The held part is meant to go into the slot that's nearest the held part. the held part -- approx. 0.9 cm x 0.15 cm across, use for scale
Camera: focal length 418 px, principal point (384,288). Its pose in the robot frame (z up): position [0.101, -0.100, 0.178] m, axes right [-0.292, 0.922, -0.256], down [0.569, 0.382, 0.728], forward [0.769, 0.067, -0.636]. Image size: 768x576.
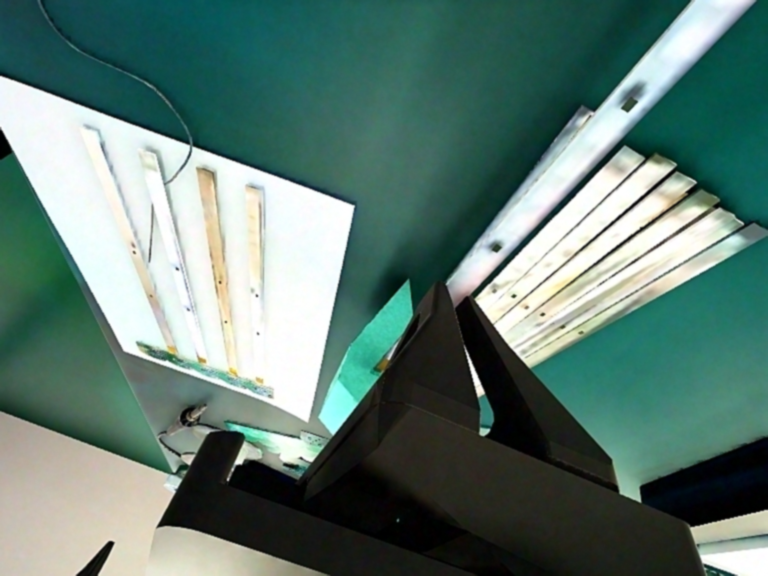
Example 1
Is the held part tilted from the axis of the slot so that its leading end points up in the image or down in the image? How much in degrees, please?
Down, 1 deg
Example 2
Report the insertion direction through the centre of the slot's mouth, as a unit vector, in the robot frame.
[1.00, 0.00, 0.00]
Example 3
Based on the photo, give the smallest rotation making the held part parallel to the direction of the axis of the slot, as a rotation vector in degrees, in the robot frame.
[0, 3, 5]
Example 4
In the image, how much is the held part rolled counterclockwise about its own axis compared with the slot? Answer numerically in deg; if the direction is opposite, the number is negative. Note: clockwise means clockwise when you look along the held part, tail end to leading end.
2
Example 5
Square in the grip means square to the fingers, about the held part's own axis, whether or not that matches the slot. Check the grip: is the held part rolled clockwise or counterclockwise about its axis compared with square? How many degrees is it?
Counterclockwise, 1 deg
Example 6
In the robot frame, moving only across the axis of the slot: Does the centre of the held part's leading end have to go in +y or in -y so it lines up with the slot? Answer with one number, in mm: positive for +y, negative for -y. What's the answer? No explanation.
0
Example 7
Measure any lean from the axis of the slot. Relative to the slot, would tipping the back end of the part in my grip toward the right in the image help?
No
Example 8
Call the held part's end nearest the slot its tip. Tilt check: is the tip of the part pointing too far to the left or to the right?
left
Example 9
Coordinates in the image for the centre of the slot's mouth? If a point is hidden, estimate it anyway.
(380,374)
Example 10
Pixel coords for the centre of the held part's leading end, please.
(381,372)
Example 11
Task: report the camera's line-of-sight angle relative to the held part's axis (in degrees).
34 deg
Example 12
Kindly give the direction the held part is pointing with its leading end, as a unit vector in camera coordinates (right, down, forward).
[-0.39, 0.56, 0.73]
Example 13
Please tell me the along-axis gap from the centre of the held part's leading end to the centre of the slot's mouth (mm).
2 mm
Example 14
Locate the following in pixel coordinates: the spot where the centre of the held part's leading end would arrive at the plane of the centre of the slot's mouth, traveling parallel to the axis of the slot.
(380,374)
